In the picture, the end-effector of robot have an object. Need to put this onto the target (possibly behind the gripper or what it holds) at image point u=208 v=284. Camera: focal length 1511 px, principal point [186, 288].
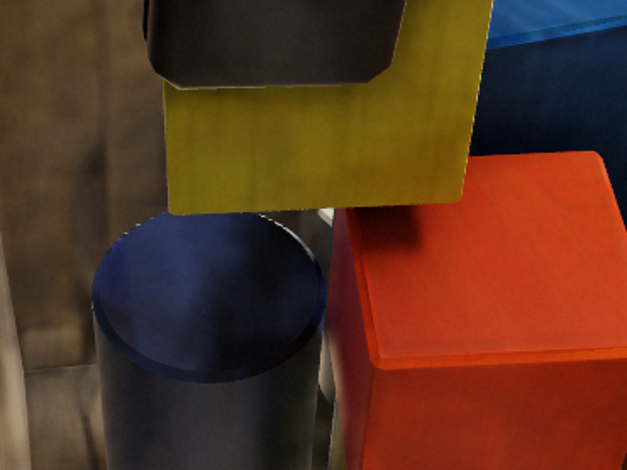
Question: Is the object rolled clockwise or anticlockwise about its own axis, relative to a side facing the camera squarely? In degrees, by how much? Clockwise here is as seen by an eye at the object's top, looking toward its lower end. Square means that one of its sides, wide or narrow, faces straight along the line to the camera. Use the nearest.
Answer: 7° anticlockwise
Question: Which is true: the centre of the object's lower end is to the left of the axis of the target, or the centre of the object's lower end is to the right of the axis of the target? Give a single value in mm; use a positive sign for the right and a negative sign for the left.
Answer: 10.0
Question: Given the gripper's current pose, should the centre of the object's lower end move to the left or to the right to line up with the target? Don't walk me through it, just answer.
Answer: left
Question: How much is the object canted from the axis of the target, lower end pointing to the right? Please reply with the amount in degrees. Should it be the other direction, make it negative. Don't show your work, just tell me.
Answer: 1
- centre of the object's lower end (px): [302, 115]
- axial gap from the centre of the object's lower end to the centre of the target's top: 31.3 mm
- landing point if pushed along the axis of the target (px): [290, 307]
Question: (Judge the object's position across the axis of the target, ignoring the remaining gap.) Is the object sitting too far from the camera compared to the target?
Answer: No
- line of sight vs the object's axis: 49°
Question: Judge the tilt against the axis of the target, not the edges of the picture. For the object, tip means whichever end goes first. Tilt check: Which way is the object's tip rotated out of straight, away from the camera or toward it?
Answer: The tip is rotated 2° toward the camera.
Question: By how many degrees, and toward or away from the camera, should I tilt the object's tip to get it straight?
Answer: 2 degrees, away from the camera.
